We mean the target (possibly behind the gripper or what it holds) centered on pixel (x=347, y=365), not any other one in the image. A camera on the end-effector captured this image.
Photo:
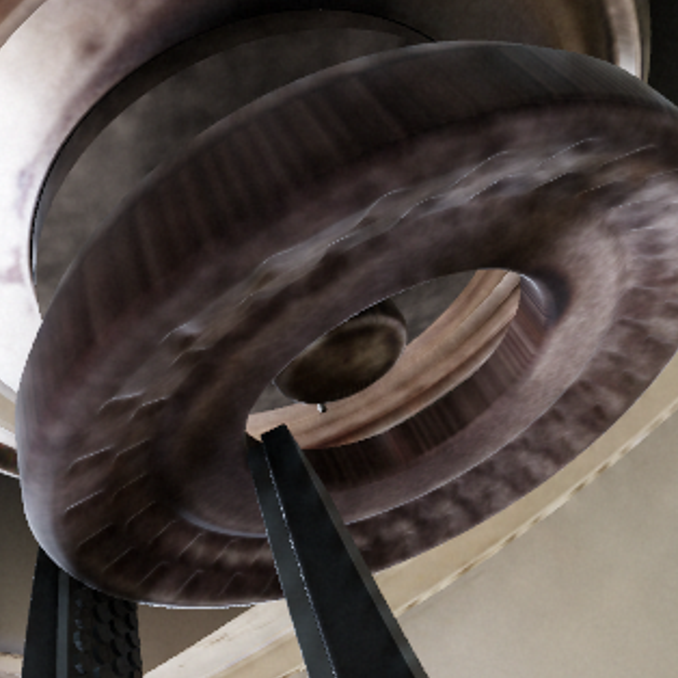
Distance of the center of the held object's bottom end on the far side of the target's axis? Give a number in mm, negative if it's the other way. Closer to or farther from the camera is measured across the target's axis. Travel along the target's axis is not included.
-11
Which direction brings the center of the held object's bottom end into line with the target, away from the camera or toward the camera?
away
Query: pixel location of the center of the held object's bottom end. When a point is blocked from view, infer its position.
(385, 357)
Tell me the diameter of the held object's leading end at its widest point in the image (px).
680 px
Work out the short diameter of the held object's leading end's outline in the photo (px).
406 px
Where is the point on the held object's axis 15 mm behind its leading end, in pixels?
(425, 427)
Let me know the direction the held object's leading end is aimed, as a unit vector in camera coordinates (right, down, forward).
[-0.39, -0.63, 0.67]
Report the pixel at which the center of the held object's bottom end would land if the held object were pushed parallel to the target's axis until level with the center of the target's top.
(363, 321)
